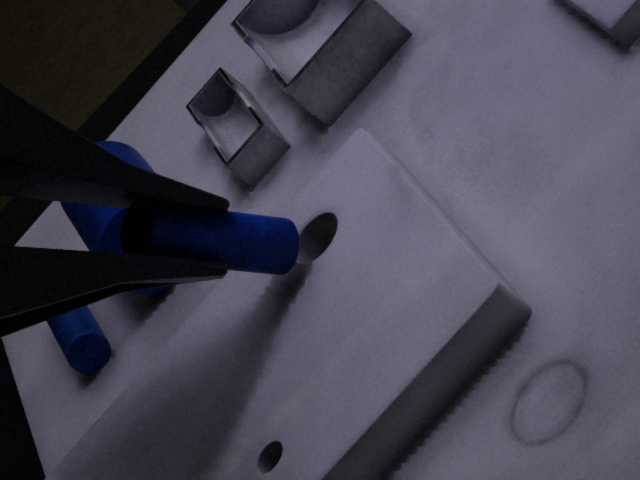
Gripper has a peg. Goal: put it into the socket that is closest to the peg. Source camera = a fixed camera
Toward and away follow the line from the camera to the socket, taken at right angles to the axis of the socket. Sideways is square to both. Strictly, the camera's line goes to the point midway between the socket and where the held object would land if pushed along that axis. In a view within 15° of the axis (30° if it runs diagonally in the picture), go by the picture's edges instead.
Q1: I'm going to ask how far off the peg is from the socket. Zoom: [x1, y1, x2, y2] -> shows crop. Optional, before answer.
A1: [70, 10, 370, 310]
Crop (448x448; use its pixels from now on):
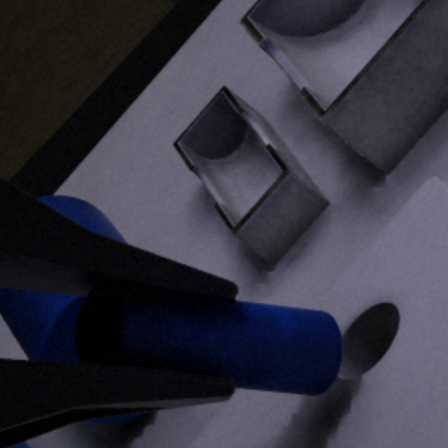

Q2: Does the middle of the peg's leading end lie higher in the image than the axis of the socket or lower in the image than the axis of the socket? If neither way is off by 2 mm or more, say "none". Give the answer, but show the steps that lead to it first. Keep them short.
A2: Leading end at (318,353), socket at (365,340)
Gap along the axis ≈ 7.2 mm
Pushed straight in, it lands at (345,373)
Its miss has a component of 39.0 px toward the bottom of the picture
Scale that way ≈ 5.29 px/mm
Offset = 39.0 / 5.29 = 7.4 mm
Answer: lower

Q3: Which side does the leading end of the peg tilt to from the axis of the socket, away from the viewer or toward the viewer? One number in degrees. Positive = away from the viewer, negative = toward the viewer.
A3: +12

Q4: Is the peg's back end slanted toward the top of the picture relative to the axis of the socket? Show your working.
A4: Leading end at (318,353)
30 mm back along its center line: (185,338)
If it were straight, that would be at (203,266)
The difference has a component of 68.2 px toward the bottom of the picture
At about 5.52 px/mm, that's 68.2 / 5.52 = 12.4 mm
Its back end leans asin(12.4 / 30) = 24° that way, so its leading end points toward the top of the picture
Answer: no

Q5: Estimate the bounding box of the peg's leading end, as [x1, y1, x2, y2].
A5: [293, 311, 344, 395]

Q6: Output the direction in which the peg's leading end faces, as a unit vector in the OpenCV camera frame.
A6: [0.79, 0.09, 0.61]

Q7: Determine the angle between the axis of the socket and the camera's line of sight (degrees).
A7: 60
